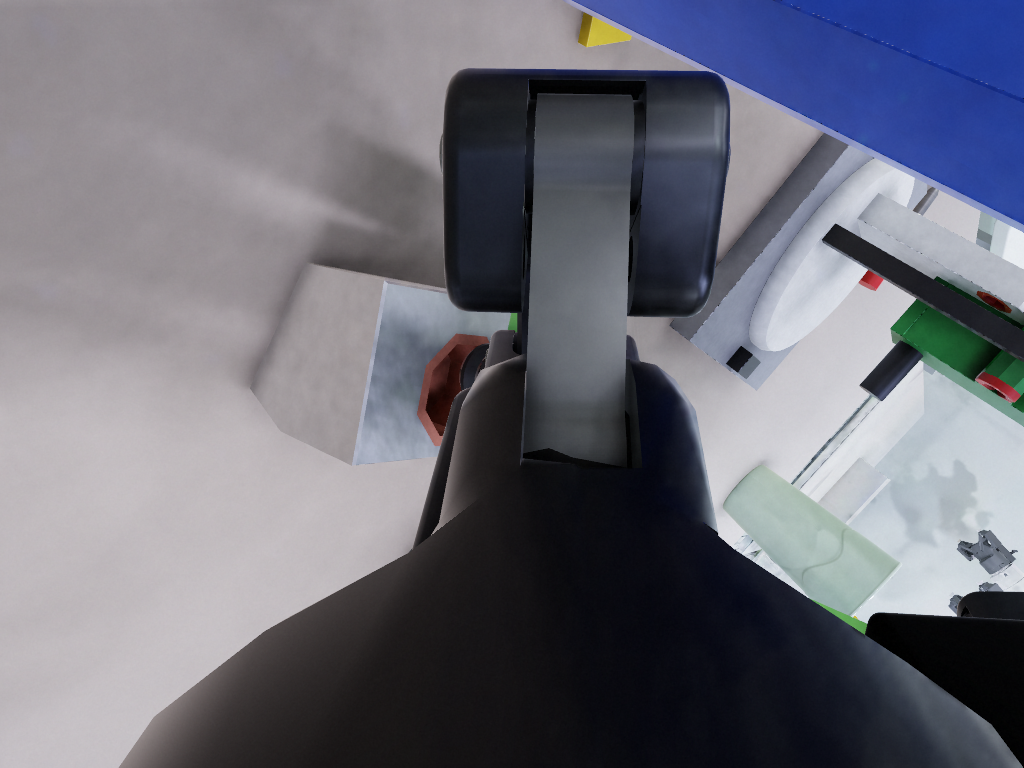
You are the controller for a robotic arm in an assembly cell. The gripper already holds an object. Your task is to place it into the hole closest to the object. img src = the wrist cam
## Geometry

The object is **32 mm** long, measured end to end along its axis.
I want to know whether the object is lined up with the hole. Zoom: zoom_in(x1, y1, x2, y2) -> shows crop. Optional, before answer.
zoom_in(370, 270, 580, 480)
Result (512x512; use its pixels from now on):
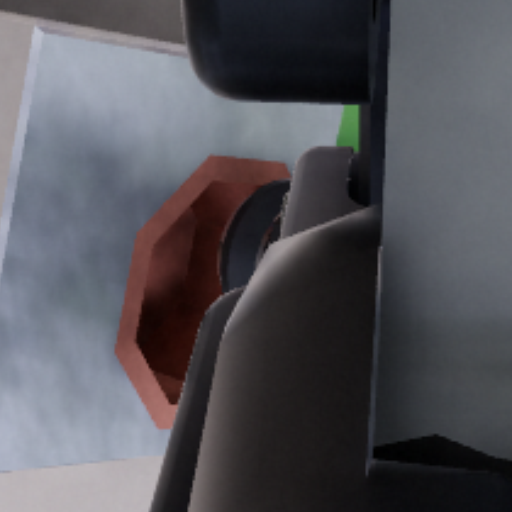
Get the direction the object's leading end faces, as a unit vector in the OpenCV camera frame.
[-0.73, -0.23, 0.64]
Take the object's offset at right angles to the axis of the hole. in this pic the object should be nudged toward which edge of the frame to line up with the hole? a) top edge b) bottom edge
b
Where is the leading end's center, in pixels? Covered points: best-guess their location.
(261, 248)
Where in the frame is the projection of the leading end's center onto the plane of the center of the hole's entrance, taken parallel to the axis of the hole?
(257, 247)
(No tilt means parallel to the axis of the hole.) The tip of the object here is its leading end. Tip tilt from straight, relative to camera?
4° away from the camera.
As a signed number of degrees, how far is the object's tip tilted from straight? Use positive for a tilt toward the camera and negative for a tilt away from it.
-4°
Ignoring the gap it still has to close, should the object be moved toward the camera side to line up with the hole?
Yes
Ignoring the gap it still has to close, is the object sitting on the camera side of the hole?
No
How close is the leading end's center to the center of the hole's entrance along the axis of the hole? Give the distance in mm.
0.6 mm
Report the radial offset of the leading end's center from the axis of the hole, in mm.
7.1 mm
